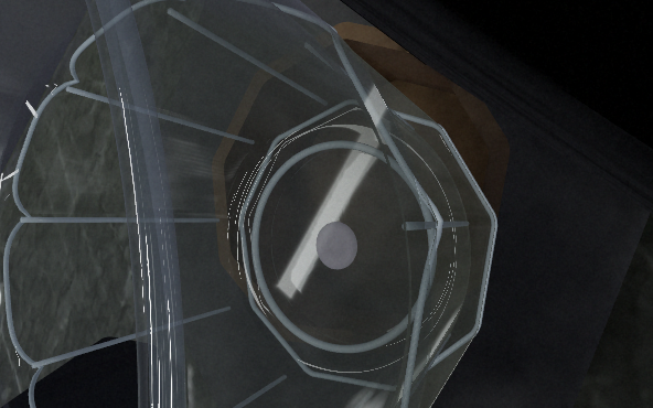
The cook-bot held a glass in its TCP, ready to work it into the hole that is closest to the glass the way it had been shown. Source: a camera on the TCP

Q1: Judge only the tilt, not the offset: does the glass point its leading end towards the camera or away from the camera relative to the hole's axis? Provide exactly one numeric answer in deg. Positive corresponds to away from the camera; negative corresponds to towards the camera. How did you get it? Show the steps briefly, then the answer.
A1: If it were straight, the glass would be seen about 26° from end-on
It's seen about 28° from end-on
Its back end leans 28 - 26 = 2° away from the camera, so its leading end points towards the camera
Answer: -2
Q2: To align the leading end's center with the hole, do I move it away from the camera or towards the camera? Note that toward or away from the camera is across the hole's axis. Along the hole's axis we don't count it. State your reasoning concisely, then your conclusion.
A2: Leading end at (353, 243), hole at (337, 183)
Gap along the axis ≈ 6.2 mm
Pushed straight in, it lands at (365, 243)
Its miss has a component of 35.5 px towards the camera
Scale that way ≈ 3.76 px/mm
Offset = 35.5 / 3.76 = 9.4 mm
Answer: away
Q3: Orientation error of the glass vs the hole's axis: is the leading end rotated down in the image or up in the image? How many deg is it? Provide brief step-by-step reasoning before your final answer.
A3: Leading end at (353, 243)
50 mm back along its center line: (185, 265)
If it were straight, that would be at (192, 238)
The difference has a component of 27.3 px down in the image
At about 7.28 px/mm, that's 27.3 / 7.28 = 3.8 mm
Its back end leans asin(3.8 / 50) = 4° that way, so its leading end points up in the image
Answer: up, 4°
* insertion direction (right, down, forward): [0.47, 0.11, 0.88]
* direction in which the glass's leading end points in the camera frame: [0.49, 0.03, 0.87]
